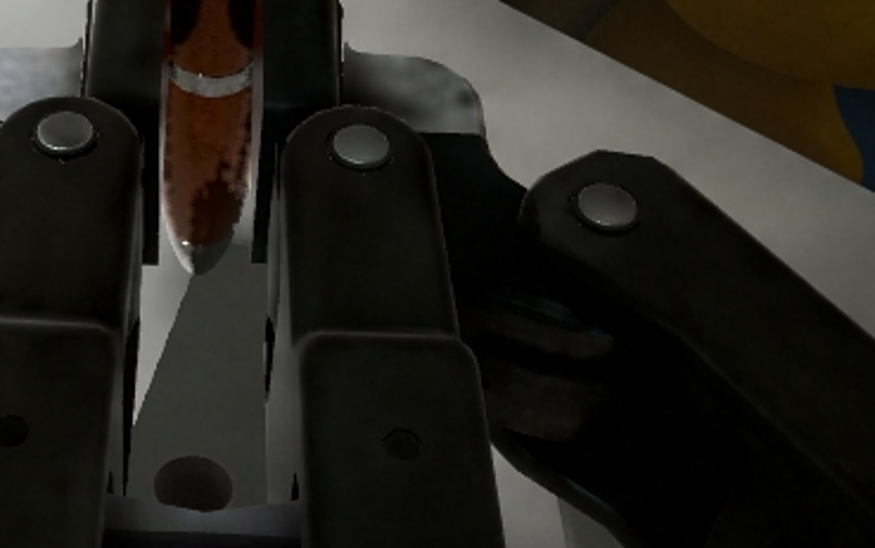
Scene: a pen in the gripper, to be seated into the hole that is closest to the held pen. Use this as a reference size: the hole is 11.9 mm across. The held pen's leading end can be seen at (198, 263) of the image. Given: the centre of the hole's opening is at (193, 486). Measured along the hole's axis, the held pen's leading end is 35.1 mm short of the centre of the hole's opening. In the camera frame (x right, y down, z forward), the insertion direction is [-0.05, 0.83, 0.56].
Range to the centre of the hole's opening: 23.7 cm
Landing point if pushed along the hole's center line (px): (185, 436)
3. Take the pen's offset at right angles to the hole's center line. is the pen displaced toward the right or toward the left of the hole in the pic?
toward the left
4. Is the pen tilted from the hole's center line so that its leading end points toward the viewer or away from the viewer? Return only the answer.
Away
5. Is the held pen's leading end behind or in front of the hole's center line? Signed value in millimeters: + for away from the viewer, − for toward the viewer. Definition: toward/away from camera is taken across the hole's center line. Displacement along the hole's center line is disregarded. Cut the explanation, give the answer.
10
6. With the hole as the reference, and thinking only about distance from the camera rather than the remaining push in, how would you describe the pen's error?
Further from the camera than the target
